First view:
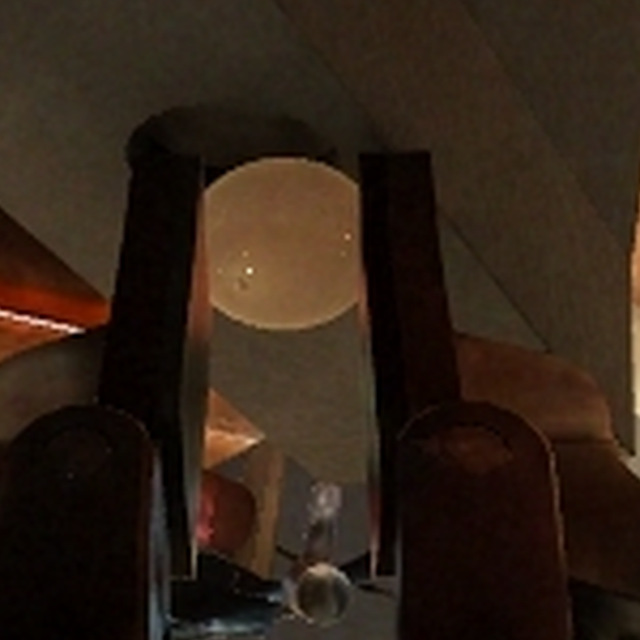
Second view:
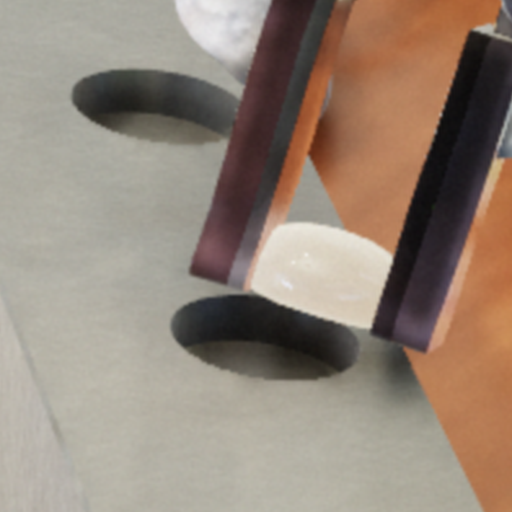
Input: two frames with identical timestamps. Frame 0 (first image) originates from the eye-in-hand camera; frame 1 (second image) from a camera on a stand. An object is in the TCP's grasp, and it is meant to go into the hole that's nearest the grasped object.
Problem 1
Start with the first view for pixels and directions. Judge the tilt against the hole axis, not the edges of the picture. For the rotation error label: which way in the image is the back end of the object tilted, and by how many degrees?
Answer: Right, 2°

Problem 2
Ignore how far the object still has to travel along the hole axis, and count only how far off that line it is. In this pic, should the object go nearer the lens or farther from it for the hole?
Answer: Nearer

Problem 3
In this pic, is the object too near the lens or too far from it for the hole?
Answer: Too far

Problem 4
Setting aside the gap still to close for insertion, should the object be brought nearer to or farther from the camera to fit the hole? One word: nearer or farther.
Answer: nearer

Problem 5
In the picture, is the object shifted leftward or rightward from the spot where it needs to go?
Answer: It's shifted rightward.

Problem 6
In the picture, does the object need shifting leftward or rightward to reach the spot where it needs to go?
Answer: It needs shifting leftward.

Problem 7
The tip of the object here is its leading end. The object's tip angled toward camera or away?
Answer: away

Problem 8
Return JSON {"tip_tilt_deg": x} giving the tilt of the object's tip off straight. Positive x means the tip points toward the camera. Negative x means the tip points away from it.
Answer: {"tip_tilt_deg": -23}

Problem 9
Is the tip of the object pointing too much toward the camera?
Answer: No
